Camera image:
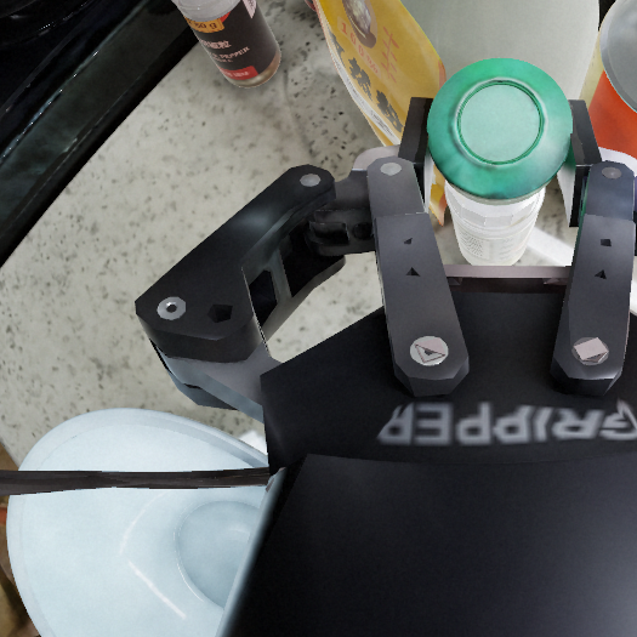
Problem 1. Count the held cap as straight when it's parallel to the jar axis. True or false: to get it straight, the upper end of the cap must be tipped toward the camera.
False
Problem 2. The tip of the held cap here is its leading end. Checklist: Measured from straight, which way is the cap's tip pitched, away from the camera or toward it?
The tip is pitched 7.0° away from the camera.
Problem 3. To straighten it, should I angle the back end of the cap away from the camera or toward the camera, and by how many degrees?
Away from the camera, 7.0 degrees
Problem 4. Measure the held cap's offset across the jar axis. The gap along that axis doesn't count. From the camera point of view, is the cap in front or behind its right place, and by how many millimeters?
In front, 1.8 mm
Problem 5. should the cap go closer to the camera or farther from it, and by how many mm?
farther from the camera, 1.8 mm
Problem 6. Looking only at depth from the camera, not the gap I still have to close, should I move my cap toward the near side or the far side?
Toward the far side.
